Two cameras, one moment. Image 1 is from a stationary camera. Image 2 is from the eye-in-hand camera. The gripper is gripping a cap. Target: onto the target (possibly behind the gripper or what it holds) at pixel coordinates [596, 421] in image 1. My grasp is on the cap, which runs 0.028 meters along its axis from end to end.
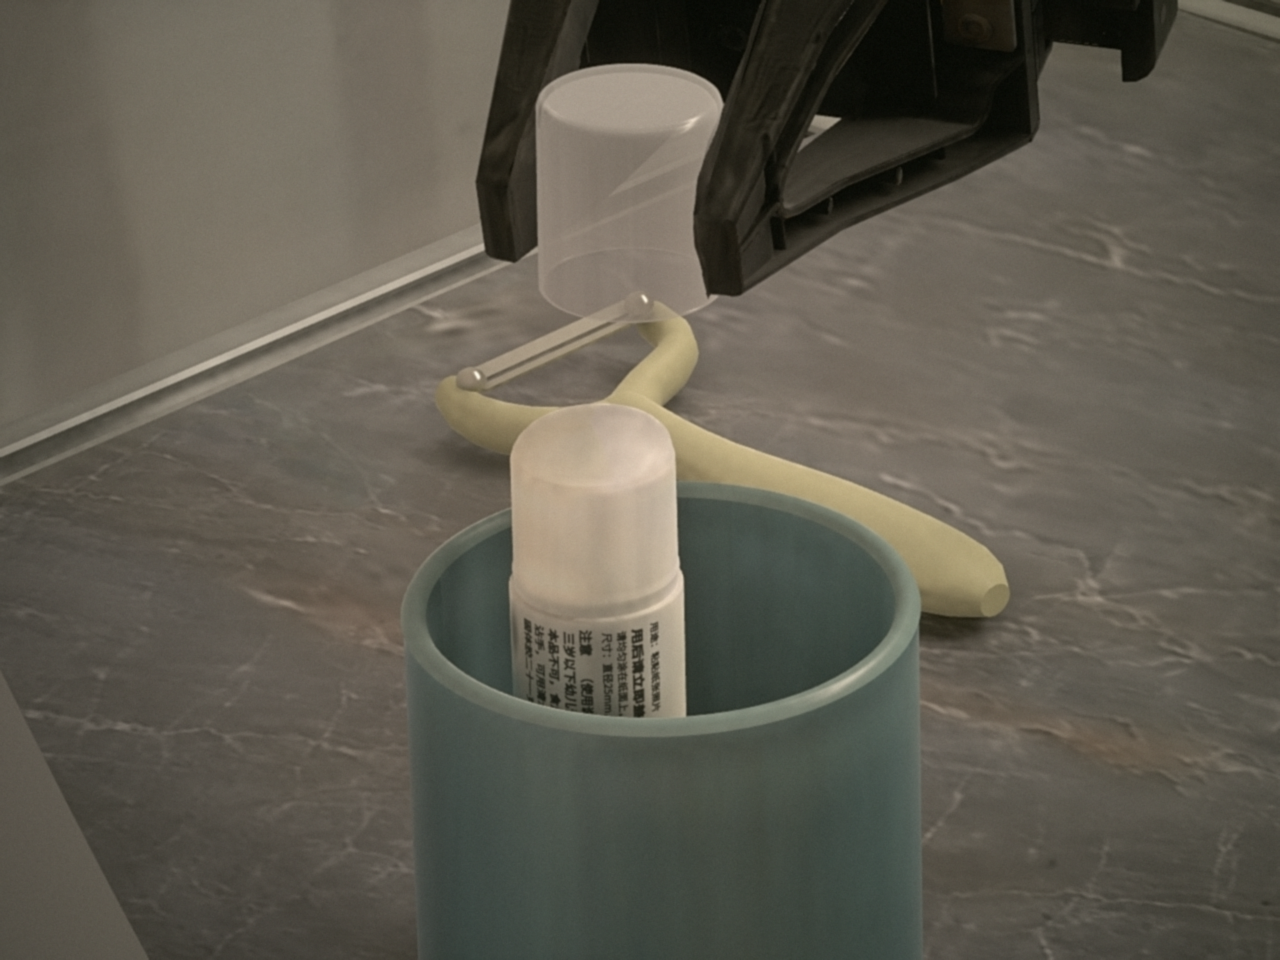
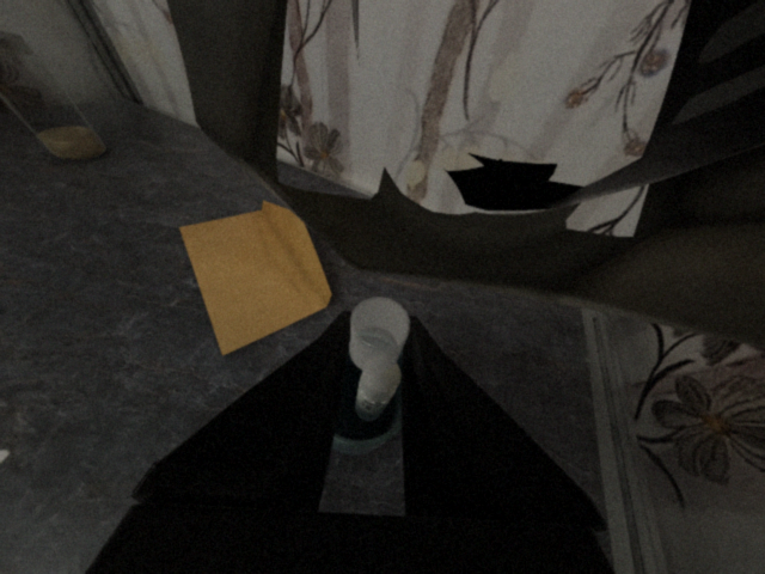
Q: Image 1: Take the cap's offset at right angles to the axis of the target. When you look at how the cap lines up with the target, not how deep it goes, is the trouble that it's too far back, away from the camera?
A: No
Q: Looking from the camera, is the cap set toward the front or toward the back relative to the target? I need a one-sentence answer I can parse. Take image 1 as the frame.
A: It is set toward the front.
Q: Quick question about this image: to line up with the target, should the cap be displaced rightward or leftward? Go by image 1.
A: It should be displaced leftward.
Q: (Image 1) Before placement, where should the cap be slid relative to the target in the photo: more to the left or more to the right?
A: It should be slid more to the left.
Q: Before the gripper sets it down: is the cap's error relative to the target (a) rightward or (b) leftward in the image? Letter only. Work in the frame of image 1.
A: a
